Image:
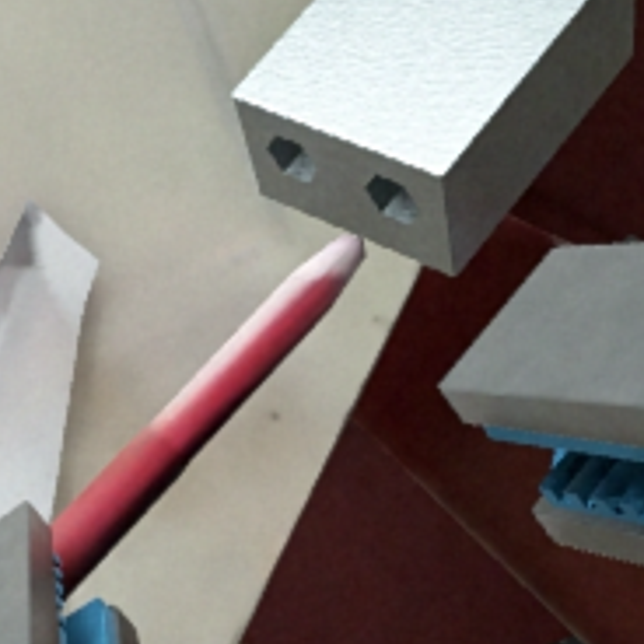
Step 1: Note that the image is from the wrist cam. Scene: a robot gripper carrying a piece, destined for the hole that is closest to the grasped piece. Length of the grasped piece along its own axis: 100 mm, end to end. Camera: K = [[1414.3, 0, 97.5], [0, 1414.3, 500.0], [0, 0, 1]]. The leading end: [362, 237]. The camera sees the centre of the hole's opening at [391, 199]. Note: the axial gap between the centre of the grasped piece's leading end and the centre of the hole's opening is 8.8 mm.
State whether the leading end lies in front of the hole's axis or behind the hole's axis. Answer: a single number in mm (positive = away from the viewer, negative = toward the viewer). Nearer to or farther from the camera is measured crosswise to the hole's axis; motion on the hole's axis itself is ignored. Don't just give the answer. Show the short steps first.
Leading end at [362, 237], hole at [391, 199]
Gap along the axis ≈ 8.8 mm
Pushed straight in, it lands at [393, 199]
Its miss has a component of 0.7 px toward the viewer
Scale that way ≈ 3.16 px/mm
Offset = 0.7 / 3.16 = 0.2 mm
So: -0.2

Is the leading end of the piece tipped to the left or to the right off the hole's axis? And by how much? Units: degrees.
3 degrees right

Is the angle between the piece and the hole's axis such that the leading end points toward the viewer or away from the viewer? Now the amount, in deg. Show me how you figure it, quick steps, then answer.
If it were straight, the piece would be seen about 62° from end-on
It's seen about 57° from end-on
Its rear end leans 62 - 57 = 5° toward the viewer, so its leading end points away from the viewer
So: 5 degrees away

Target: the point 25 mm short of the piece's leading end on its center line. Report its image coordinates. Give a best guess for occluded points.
[268, 338]

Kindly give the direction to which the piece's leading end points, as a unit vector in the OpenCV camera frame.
[0.65, -0.69, 0.31]

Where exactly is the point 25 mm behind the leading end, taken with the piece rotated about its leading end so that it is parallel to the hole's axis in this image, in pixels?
[271, 347]

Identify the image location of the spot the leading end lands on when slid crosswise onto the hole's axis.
[360, 236]
